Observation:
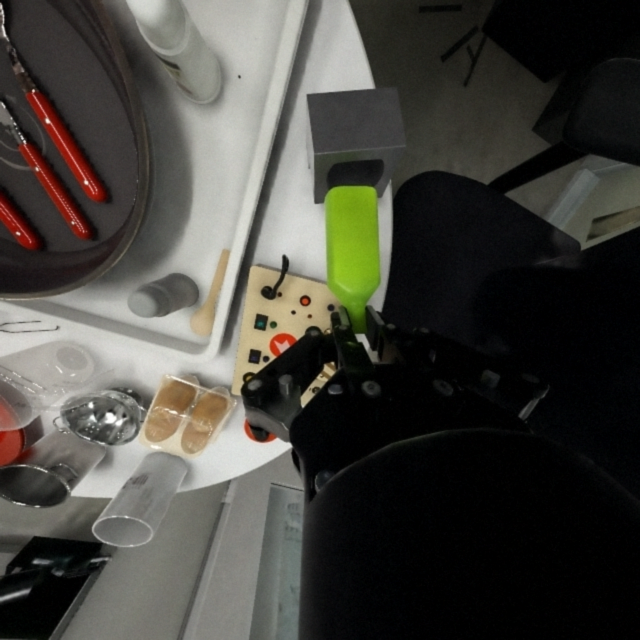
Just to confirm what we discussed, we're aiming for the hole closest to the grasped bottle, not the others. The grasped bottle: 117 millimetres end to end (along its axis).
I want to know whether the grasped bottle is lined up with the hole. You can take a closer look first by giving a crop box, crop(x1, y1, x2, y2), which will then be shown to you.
crop(230, 120, 500, 390)
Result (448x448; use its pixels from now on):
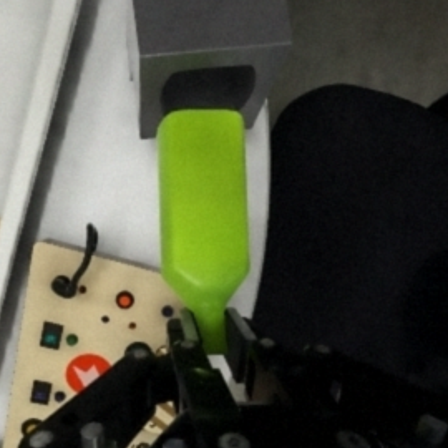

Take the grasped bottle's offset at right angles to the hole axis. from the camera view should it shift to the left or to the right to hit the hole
to the right

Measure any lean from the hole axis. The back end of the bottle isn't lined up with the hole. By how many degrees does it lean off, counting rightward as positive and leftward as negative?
-5.5°

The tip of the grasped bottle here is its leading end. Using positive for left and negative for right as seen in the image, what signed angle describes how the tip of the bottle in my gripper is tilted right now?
-5.5°

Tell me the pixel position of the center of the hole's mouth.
[206, 95]

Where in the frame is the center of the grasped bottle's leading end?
[199, 130]

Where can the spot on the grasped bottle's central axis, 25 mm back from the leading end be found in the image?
[201, 176]

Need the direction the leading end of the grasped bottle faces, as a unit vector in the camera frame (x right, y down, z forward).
[-0.02, -1.00, 0.08]

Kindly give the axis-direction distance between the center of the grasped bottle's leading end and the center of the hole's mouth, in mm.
16.3 mm

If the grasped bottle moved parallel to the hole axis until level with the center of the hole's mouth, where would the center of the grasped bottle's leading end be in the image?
[195, 101]

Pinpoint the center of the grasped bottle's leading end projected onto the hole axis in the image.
[210, 124]

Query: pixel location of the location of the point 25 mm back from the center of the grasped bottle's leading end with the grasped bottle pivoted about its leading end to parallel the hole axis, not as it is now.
[206, 175]
